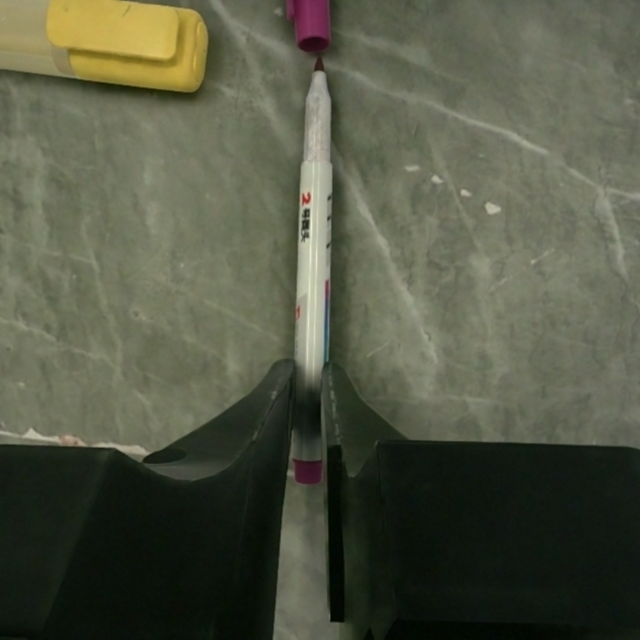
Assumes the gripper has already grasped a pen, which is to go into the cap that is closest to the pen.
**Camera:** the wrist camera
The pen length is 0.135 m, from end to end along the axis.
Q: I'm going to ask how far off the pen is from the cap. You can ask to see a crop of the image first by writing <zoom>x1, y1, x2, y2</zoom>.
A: <zoom>260, 0, 390, 130</zoom>
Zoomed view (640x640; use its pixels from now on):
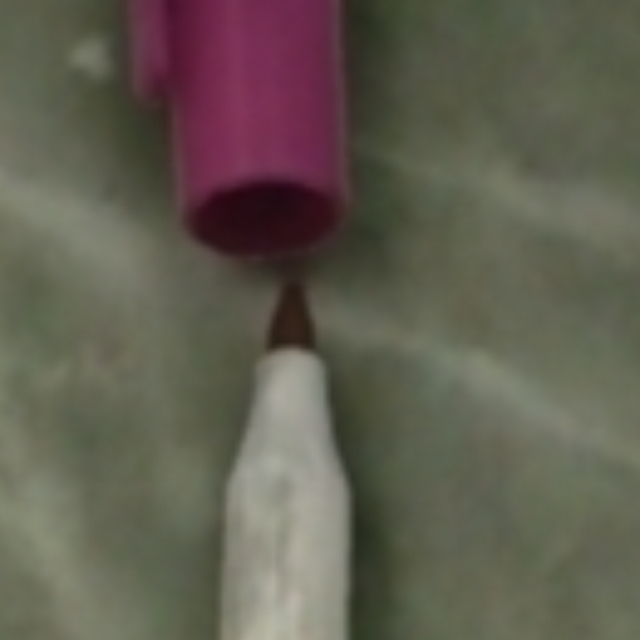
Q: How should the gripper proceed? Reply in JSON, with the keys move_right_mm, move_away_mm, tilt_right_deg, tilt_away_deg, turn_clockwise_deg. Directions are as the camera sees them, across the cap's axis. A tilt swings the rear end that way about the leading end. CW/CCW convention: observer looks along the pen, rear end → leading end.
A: {"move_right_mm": -1.6, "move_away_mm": -1.7, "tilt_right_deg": 5, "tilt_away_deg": 7, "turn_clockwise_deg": 0}
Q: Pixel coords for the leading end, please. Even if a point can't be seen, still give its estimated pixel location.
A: [293, 284]
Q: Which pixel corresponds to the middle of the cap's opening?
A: [264, 218]
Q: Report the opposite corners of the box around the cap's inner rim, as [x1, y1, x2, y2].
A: [192, 180, 335, 254]
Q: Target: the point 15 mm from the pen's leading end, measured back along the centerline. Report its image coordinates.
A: [287, 509]
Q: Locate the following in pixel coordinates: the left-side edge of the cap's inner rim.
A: [192, 224]
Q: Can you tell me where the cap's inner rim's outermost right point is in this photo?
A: [336, 213]
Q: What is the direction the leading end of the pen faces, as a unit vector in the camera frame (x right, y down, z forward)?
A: [0.03, -1.00, 0.03]
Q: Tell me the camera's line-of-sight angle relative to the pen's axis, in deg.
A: 59
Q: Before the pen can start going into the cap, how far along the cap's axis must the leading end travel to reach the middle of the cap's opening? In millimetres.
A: 3.4 mm
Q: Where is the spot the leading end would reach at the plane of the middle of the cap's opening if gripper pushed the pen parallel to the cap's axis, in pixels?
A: [289, 230]
